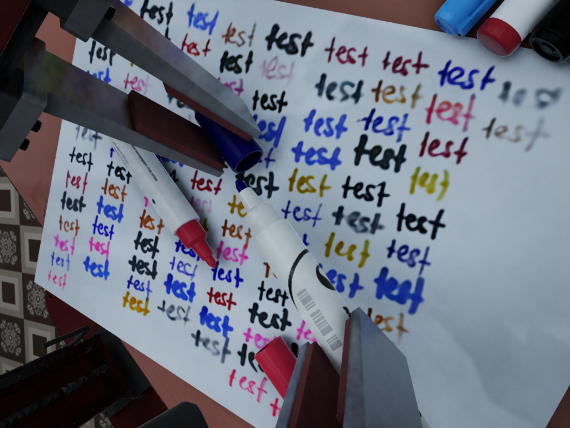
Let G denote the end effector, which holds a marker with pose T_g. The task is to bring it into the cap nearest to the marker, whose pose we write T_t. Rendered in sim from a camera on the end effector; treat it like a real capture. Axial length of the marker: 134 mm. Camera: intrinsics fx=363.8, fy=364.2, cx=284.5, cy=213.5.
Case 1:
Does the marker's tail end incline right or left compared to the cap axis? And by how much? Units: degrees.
Left, 2 degrees
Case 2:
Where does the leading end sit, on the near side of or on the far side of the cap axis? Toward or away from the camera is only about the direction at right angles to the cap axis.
Near side
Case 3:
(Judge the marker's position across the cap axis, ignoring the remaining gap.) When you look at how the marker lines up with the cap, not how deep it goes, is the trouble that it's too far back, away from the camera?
No
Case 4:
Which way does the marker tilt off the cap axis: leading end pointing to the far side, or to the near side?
Far side
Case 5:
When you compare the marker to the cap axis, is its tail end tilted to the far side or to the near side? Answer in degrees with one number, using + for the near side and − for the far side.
6
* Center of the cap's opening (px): [248, 161]
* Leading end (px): [236, 179]
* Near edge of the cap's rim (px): [245, 156]
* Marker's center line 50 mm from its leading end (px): [303, 280]
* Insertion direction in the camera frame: [-0.59, -0.78, 0.20]
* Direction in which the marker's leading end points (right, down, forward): [-0.54, -0.78, 0.30]
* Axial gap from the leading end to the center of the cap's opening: 6.0 mm
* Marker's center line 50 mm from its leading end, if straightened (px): [308, 277]
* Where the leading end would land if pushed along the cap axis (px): [228, 168]
